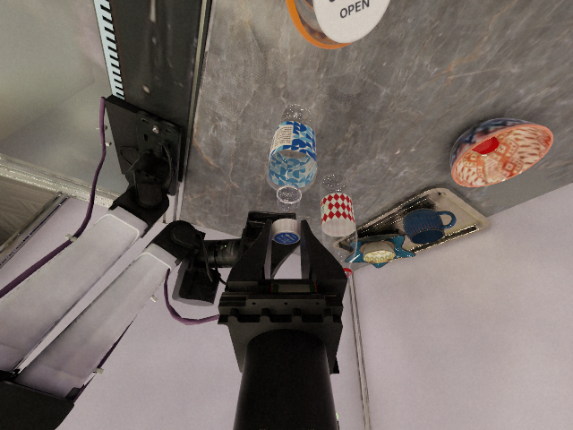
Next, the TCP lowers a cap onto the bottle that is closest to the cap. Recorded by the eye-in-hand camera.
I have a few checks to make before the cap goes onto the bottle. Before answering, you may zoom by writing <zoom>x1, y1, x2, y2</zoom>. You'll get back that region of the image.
<zoom>250, 170, 350, 270</zoom>
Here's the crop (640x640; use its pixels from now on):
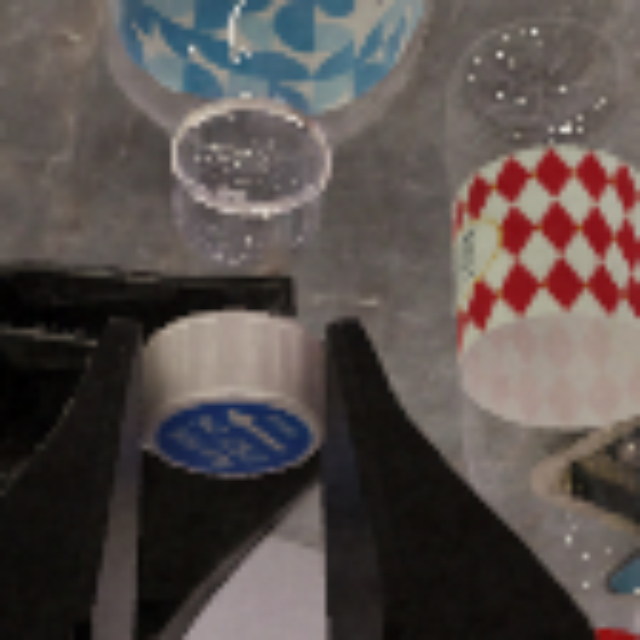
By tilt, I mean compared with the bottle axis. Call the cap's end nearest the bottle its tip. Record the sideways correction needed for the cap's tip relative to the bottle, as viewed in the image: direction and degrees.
Right, 4.1°
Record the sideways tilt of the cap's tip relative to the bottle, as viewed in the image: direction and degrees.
Left, 4.1°
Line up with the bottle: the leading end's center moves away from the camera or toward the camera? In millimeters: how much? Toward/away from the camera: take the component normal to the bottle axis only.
away, 0.1 mm
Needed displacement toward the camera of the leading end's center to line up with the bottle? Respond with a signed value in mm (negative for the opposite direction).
-0.1
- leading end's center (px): (234, 359)
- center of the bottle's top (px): (245, 226)
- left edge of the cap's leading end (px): (143, 356)
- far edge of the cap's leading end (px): (230, 402)
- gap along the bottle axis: 28.3 mm
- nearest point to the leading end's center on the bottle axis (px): (233, 359)
